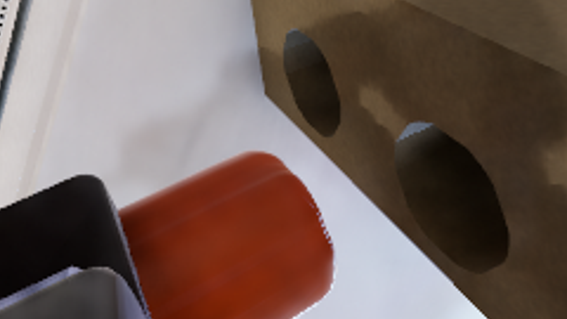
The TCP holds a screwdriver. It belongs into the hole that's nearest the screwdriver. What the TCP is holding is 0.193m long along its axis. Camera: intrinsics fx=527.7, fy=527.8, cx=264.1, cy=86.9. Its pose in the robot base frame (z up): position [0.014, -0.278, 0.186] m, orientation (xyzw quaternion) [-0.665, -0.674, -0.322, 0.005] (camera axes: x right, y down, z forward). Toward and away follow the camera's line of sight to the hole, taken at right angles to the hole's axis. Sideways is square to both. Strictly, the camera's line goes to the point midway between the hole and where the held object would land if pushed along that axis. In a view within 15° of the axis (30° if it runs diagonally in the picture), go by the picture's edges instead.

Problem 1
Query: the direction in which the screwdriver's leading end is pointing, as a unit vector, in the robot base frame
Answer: [-0.28, 0.96, -0.06]
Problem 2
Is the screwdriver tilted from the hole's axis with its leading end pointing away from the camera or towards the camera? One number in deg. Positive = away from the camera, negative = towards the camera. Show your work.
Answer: If it were straight, the screwdriver would be seen about 73° from end-on
It's seen about 72° from end-on
Its tail end leans 73 - 72 = 1° towards the camera, so its leading end points away from the camera
Answer: 1
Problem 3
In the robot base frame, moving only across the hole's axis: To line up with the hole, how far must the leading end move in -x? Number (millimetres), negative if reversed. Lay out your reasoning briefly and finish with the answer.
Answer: Move down in the image ≈ 8.4 mm, along [0.61, 0.17, 0.77]
Move away from the camera ≈ 0.8 mm, along [0.74, 0.21, -0.63]
x: 8.4 × 0.61 + 0.8 × 0.74 = 5.7 mm
Answer: -5.7
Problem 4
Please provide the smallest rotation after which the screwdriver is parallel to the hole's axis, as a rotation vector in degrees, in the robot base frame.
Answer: [4, 1, -1]
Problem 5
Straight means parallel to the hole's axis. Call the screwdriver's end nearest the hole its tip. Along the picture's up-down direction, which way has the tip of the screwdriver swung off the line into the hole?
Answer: Upward
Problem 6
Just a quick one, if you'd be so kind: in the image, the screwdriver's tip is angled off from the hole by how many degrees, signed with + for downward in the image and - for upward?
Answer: -4°
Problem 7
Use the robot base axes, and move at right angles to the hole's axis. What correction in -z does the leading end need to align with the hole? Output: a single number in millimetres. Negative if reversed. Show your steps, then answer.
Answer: Move down in the image ≈ 8.4 mm, along [0.61, 0.17, 0.77]
Move away from the camera ≈ 0.8 mm, along [0.74, 0.21, -0.63]
z: 8.4 × 0.77 + 0.8 × -0.63 = 6.0 mm
Answer: -6.0
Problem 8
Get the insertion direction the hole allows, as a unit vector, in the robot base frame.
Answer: [-0.27, 0.96, 0.00]
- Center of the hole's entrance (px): (444, 197)
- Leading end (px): (300, 214)
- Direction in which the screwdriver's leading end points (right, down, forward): [0.86, -0.37, 0.35]
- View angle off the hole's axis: 59°
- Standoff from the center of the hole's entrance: 28.1 mm
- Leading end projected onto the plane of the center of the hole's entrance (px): (424, 157)
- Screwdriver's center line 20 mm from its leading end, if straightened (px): (197, 262)
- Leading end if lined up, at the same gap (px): (320, 259)
